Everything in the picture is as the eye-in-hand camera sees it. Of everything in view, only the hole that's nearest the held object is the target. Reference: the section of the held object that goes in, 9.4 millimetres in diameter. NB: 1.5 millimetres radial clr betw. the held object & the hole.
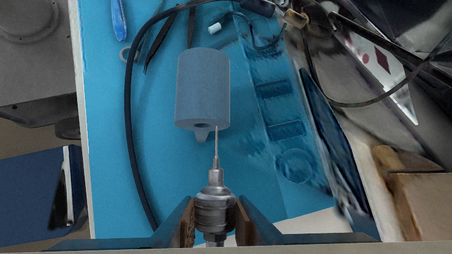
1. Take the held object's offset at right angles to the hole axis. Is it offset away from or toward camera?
Toward
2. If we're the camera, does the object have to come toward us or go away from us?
away from us
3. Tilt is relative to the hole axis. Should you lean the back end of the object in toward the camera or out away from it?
toward
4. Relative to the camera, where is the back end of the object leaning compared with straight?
Away from the camera
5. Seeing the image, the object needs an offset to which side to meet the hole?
The left
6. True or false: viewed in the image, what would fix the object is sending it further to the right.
False
